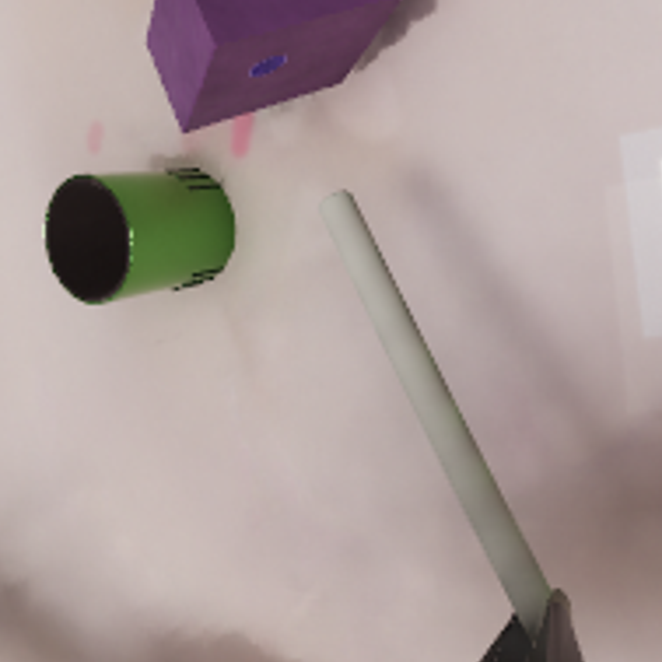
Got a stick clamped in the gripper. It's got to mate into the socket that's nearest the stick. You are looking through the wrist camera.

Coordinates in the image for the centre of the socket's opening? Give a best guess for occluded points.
[267, 66]
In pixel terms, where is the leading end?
[333, 199]
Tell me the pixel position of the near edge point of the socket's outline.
[264, 59]
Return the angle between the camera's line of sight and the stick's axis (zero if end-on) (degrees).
70
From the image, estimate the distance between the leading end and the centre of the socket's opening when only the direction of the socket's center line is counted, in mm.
34.2
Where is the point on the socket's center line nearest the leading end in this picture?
[331, 201]
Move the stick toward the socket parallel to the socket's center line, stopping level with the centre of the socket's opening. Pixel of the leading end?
[269, 62]
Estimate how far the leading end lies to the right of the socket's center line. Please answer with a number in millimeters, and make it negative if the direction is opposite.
0.7
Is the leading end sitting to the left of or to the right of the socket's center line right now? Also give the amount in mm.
0.7 mm right
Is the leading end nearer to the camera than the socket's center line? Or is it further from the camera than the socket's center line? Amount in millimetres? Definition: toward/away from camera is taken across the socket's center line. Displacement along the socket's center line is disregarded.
Hard to tell from this view: probably between 6.0 mm nearer and 4.0 mm further. A closer look or another angle would help.
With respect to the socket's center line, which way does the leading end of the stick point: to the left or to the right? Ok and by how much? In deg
0°
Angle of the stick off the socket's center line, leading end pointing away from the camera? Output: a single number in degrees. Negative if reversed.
11
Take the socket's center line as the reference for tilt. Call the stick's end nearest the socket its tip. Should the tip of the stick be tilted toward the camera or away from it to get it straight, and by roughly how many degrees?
Toward the camera, 11°
